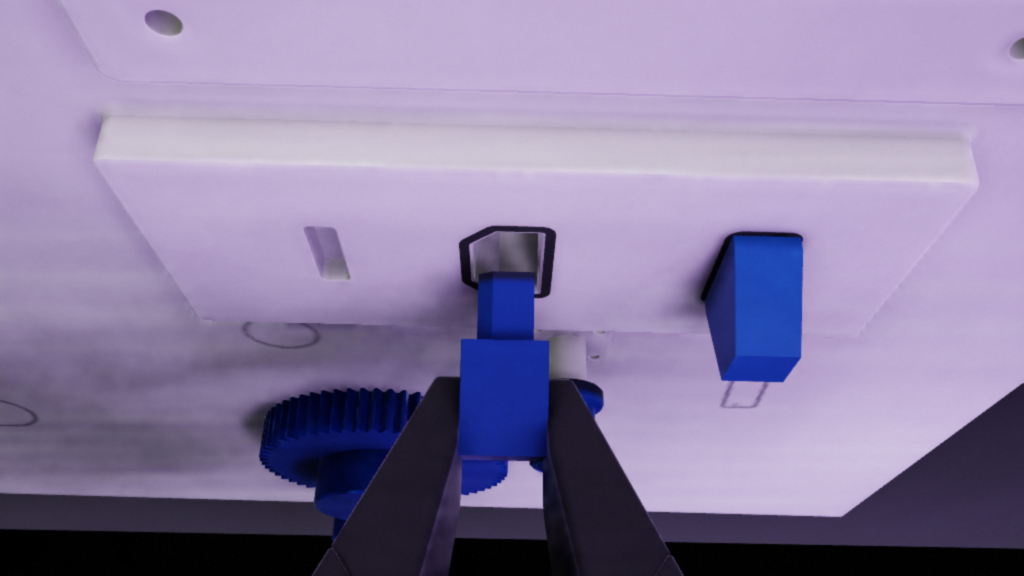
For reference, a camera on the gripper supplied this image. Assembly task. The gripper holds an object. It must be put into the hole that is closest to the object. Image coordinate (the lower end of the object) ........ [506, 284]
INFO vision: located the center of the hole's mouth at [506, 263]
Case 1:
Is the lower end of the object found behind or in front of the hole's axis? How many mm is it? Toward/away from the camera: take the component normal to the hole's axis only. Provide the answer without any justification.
0 mm
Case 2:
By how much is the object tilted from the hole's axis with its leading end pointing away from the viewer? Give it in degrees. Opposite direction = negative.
-15
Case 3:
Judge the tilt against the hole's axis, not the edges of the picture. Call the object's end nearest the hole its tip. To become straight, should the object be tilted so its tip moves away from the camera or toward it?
It should be tilted so its tip moves away from the camera.
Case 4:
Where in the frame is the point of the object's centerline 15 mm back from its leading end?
[504, 382]
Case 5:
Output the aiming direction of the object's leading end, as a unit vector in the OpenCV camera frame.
[0.02, -0.98, 0.21]
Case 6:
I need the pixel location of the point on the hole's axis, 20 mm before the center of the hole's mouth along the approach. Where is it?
[502, 386]
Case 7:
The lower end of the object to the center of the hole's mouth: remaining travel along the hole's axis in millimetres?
3 mm
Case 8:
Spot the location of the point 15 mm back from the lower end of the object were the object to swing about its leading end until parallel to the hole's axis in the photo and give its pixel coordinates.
[503, 376]
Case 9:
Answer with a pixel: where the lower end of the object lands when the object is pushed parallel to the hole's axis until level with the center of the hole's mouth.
[506, 264]
